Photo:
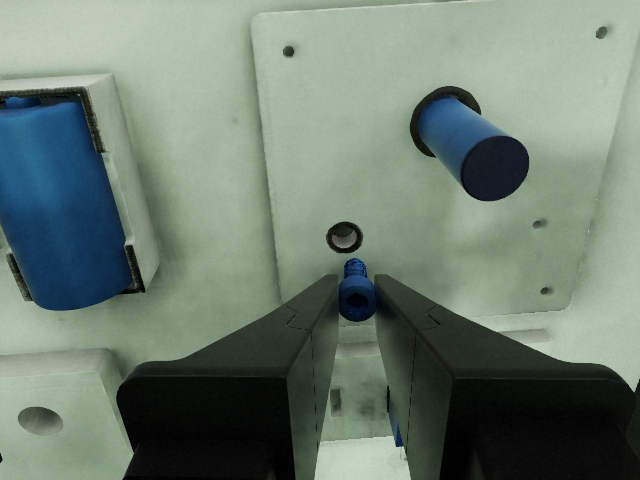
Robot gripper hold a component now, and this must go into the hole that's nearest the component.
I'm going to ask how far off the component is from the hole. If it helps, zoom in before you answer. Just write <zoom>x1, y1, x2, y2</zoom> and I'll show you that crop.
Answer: <zoom>300, 200, 430, 330</zoom>
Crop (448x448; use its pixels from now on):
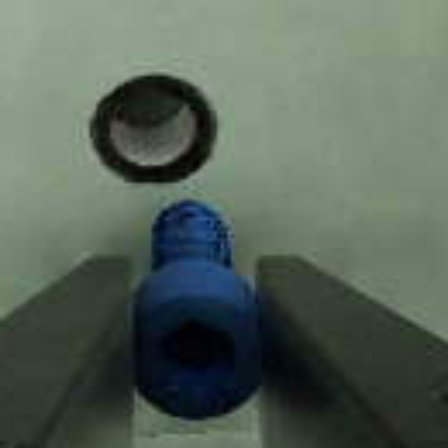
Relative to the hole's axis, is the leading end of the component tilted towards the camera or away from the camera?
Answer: away
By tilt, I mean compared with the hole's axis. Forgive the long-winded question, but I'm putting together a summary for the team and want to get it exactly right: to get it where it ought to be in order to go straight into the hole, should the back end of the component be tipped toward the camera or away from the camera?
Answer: Away
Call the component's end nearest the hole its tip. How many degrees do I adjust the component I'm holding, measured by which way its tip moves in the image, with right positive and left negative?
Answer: -3.5°
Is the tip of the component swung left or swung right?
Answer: It's swung right.
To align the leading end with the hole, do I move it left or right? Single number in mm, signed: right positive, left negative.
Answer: -1
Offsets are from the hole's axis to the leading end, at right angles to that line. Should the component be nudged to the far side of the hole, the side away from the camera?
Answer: No
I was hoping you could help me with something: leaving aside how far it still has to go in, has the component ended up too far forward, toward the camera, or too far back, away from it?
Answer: back
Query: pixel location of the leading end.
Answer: (189, 235)
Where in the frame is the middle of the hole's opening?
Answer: (153, 131)
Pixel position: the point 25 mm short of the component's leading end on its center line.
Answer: (196, 344)
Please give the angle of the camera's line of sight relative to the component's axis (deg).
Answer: 22.6 degrees
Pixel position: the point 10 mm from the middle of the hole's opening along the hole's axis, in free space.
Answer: (164, 181)
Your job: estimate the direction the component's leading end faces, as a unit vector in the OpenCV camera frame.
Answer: [0.05, -0.33, 0.94]
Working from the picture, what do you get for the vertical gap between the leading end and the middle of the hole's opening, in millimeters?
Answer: 2 mm
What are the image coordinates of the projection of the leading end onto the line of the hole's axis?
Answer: (155, 139)
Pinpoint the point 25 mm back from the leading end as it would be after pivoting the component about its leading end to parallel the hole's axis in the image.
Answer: (222, 384)
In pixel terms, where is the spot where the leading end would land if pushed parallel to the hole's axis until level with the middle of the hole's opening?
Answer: (187, 227)
